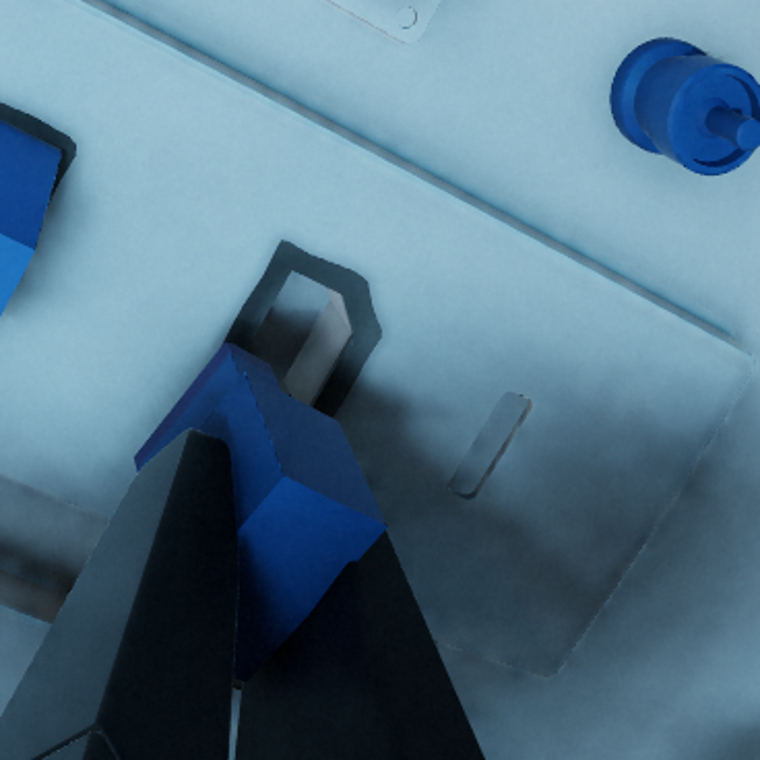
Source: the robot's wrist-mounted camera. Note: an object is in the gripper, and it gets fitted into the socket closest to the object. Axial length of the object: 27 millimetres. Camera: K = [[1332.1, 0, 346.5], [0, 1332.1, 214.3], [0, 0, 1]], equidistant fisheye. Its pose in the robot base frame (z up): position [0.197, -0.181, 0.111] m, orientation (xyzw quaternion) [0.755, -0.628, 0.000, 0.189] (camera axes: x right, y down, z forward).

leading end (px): x=208, y=415
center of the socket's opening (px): x=289, y=362
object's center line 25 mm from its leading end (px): x=259, y=573
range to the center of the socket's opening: 14.4 cm
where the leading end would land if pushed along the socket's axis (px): x=199, y=388

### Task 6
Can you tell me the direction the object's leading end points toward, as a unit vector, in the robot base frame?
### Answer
[0.15, 0.06, -0.99]

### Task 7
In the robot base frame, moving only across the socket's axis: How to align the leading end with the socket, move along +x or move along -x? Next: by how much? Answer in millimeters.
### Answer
+x, 4.3 mm

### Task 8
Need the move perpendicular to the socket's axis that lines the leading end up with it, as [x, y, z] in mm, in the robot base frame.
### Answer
[4.3, -9.2, 0.0]

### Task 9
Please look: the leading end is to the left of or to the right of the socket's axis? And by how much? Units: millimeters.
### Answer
left, 10.1 mm

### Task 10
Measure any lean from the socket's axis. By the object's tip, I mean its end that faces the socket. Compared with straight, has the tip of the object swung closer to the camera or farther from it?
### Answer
closer

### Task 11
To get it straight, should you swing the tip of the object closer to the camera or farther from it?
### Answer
farther
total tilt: 9.4°
